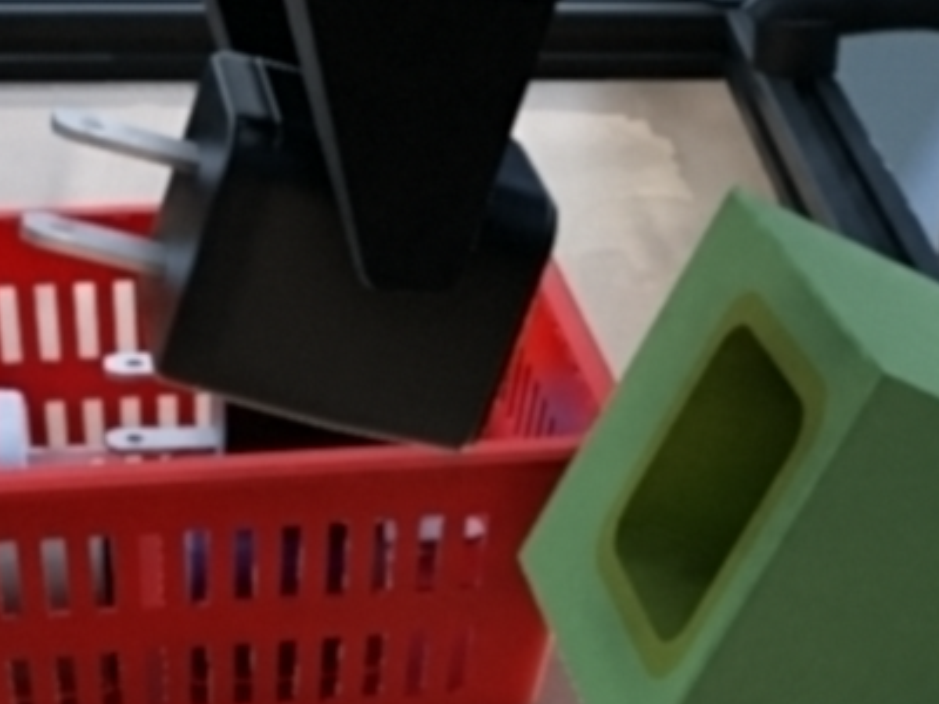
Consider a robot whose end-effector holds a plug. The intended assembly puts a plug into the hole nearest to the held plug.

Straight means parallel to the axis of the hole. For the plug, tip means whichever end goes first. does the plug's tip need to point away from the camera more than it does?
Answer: yes

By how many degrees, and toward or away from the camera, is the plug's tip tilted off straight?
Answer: 2 degrees, toward the camera.

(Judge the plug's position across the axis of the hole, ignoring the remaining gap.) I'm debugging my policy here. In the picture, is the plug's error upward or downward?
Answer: Upward

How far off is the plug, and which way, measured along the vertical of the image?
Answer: 10.6 mm toward the top

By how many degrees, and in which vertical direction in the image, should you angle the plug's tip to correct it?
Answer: 9° down

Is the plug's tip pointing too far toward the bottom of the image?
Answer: No

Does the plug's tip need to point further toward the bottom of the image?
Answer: Yes
